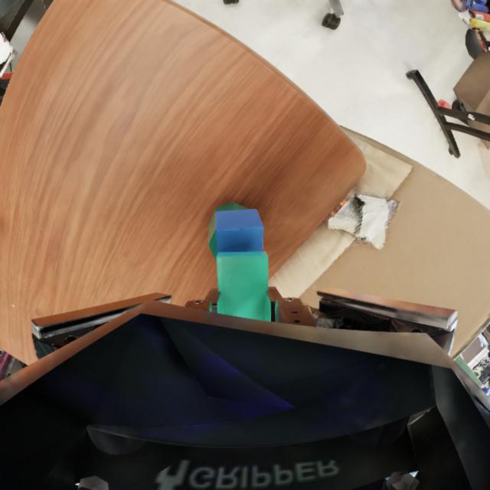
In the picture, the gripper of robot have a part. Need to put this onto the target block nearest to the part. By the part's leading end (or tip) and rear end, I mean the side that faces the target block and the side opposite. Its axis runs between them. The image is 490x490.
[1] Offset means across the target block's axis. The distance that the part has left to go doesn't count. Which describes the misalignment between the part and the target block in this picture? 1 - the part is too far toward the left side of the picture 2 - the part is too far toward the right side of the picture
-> 1
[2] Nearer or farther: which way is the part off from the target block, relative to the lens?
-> Farther
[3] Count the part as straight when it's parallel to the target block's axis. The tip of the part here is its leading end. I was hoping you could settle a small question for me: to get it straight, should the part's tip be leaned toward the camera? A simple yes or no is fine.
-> Yes
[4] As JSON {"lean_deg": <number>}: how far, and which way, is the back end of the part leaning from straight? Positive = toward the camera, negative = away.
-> {"lean_deg": 22.9}
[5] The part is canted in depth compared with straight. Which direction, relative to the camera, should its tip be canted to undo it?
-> Toward the camera
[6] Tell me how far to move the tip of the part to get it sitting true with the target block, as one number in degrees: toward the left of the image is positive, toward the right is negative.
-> 2.8°
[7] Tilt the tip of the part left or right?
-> Left
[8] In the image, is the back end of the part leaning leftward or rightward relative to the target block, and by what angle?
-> Leftward, 2.8°
